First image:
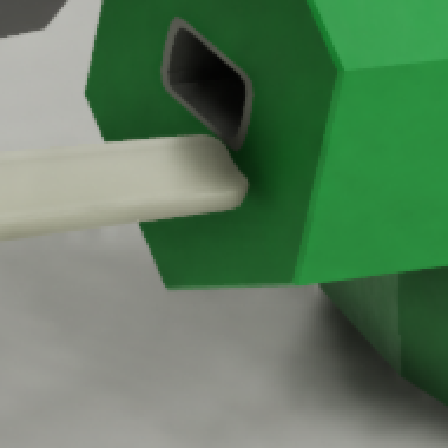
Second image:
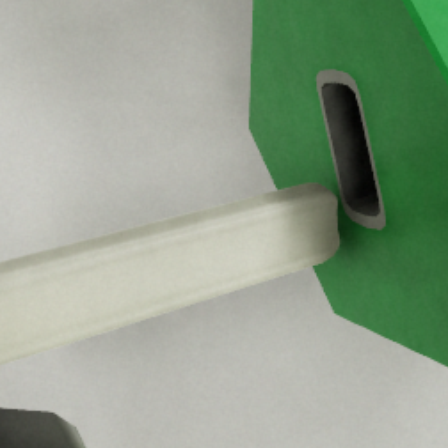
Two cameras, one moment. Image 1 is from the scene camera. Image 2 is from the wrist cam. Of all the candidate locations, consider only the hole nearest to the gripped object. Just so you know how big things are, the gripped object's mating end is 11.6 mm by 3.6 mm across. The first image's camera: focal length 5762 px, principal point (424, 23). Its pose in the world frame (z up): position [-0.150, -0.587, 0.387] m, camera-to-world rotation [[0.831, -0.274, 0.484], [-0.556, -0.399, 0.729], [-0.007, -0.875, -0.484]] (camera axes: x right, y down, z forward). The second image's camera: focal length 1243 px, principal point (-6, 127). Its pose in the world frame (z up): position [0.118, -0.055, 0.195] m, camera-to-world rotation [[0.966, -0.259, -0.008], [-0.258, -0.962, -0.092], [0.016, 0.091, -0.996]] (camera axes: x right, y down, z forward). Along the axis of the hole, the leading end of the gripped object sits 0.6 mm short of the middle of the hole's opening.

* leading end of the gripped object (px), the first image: (233, 170)
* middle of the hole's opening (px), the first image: (206, 83)
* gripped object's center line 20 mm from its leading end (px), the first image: (86, 186)
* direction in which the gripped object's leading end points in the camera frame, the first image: [0.83, -0.08, 0.55]
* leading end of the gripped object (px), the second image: (333, 217)
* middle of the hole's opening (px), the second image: (350, 149)
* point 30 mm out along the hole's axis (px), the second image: (112, 223)
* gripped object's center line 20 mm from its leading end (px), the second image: (183, 261)
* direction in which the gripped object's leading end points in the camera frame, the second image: [0.95, -0.25, 0.20]
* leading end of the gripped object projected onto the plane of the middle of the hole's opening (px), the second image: (338, 216)
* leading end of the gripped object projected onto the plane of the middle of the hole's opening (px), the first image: (238, 169)

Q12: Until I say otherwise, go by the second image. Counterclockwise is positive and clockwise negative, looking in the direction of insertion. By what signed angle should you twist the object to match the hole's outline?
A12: +16°

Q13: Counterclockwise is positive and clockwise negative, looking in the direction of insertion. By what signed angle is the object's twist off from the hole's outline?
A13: -16°

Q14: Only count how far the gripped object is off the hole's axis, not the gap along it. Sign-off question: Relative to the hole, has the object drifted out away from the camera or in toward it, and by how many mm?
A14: Out away from the camera, 9 mm

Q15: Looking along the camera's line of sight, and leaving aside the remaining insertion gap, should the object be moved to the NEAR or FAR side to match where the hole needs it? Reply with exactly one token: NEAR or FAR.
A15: NEAR

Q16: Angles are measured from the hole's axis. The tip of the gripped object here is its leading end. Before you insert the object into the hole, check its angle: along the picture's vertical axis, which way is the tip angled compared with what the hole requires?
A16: Down

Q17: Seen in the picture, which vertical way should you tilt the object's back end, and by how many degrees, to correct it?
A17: Down, 2°
